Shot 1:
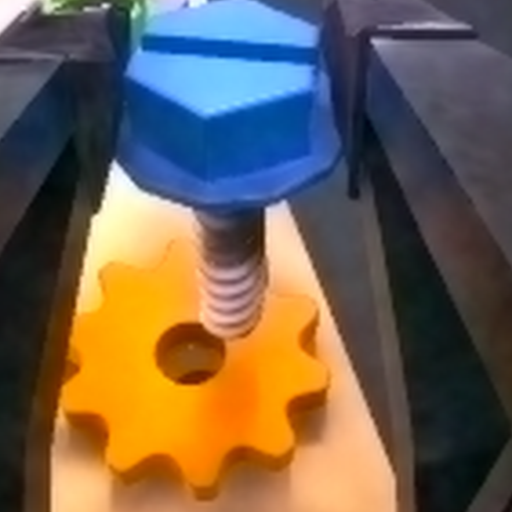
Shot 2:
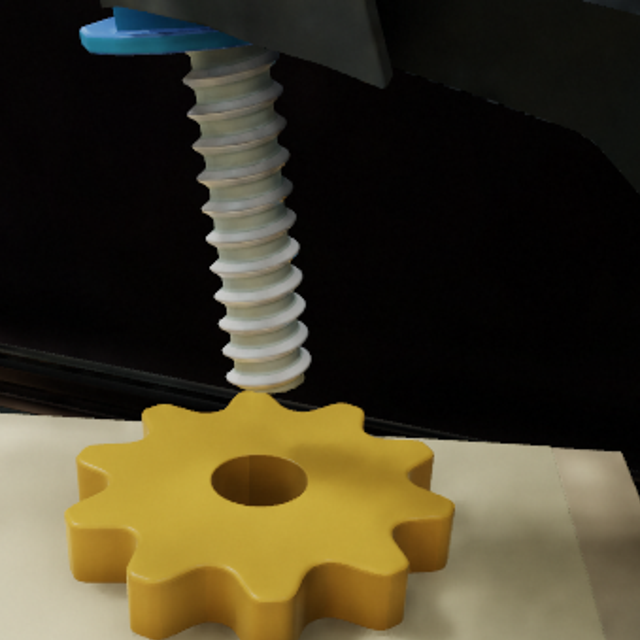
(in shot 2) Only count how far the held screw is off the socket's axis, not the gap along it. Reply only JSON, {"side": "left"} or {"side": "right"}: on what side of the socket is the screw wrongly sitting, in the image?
{"side": "right"}
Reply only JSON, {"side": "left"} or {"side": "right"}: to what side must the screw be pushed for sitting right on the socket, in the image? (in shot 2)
{"side": "left"}
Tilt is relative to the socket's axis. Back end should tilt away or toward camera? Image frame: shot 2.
toward
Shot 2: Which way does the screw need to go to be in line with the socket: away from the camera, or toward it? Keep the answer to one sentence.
It needs to go toward the camera.
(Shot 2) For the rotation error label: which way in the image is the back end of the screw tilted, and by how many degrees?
Left, 8°
